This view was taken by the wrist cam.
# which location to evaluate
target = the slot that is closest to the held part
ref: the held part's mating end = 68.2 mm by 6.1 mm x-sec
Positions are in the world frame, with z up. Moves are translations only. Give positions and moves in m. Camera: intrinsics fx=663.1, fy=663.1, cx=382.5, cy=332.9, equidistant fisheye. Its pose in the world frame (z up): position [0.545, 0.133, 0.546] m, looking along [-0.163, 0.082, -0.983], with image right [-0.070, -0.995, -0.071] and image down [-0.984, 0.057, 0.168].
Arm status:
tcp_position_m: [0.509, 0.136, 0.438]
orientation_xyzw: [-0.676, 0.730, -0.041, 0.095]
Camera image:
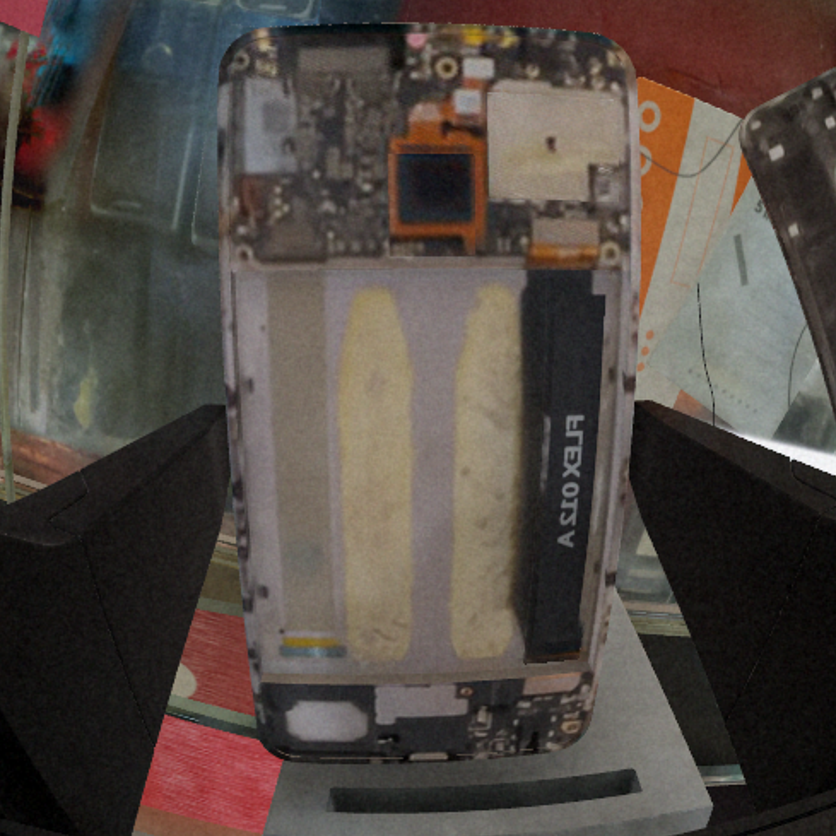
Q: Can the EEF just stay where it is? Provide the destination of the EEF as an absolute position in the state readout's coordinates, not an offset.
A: [0.509, 0.136, 0.438]

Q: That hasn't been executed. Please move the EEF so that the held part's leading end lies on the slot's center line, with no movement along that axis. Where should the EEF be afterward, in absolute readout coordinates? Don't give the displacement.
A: [0.509, 0.123, 0.438]

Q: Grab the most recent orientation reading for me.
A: [-0.676, 0.730, -0.041, 0.095]
